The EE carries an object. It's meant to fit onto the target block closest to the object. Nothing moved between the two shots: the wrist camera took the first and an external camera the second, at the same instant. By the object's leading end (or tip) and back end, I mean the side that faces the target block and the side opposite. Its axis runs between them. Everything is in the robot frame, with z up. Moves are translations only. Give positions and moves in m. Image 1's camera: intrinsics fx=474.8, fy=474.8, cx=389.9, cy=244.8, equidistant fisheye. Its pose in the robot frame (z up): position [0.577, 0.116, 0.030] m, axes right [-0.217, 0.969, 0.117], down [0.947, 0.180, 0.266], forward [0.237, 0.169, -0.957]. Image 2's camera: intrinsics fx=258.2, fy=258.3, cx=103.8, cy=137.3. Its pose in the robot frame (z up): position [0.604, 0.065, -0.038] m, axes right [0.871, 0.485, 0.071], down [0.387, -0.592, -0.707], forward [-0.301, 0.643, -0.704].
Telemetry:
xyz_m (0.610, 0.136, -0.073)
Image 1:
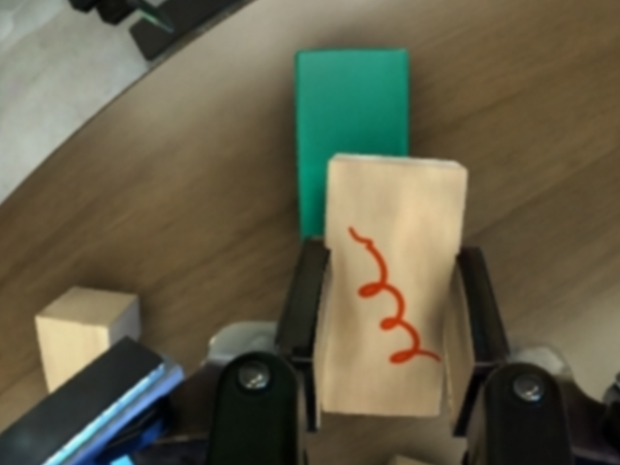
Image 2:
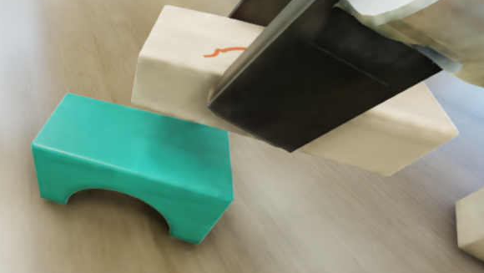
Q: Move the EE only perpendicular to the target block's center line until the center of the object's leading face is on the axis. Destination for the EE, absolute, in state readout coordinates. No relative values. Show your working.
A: Now at (0.610, 0.136, -0.073)
Move by (-0.026, -0.013, 0.000)
x: 0.610 - 0.026 = 0.584
y: 0.136 - 0.013 = 0.123
z: -0.073 + 0.000 = -0.073
Answer: (0.584, 0.123, -0.073)
